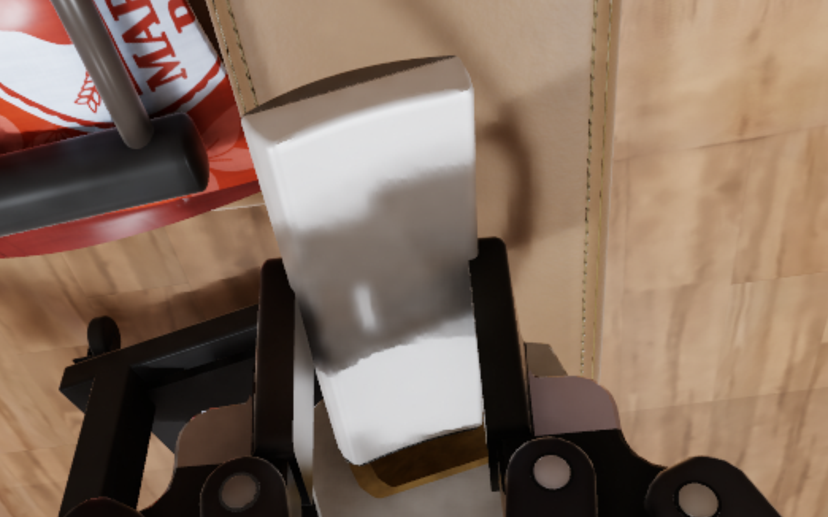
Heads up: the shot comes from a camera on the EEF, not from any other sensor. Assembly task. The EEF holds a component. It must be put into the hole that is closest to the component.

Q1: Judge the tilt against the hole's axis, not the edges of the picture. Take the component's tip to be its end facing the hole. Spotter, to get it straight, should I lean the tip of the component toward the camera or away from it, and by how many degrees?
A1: Toward the camera, 6.6°
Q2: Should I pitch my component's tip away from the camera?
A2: No.
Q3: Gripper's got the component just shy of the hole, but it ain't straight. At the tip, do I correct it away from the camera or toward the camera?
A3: Toward
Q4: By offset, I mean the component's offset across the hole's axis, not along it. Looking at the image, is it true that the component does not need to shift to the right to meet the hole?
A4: No
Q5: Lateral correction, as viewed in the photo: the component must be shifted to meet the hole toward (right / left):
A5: Right
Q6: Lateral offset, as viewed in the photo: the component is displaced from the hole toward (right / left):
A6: Left
